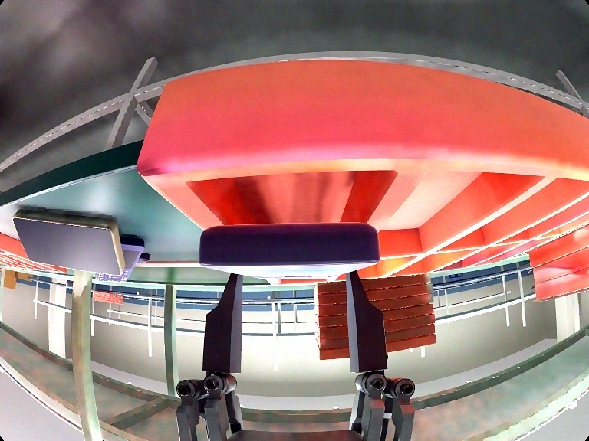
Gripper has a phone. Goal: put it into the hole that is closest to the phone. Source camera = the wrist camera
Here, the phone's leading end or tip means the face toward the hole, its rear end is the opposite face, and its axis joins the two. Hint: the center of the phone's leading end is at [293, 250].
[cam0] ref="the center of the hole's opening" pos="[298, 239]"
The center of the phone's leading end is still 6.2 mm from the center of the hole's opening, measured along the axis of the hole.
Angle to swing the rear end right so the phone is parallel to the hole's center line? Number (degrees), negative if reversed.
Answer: 1
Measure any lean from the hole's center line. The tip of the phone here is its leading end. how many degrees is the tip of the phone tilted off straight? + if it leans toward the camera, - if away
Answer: +5°
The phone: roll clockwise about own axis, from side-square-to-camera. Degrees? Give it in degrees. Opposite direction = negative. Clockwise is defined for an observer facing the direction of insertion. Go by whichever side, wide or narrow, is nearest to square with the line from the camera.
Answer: -2
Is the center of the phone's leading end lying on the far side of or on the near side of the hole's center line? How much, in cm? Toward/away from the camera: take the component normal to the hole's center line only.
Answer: far side, 0.1 cm
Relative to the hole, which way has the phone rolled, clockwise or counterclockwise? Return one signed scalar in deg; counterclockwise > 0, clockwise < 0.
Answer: -1
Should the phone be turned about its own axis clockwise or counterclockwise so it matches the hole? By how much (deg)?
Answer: counterclockwise, 1 degree
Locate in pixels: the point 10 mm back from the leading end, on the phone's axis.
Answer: [294, 269]
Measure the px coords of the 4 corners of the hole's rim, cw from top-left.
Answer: [185, 181], [400, 170], [340, 260], [261, 263]
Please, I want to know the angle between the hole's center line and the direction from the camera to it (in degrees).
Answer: 74 degrees
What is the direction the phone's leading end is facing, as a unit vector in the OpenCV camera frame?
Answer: [-0.02, -0.97, 0.25]
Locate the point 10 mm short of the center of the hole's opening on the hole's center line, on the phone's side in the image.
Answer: [299, 257]
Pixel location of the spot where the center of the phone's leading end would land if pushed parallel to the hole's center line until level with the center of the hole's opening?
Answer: [293, 239]
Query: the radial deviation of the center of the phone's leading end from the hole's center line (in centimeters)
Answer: 0.3 cm
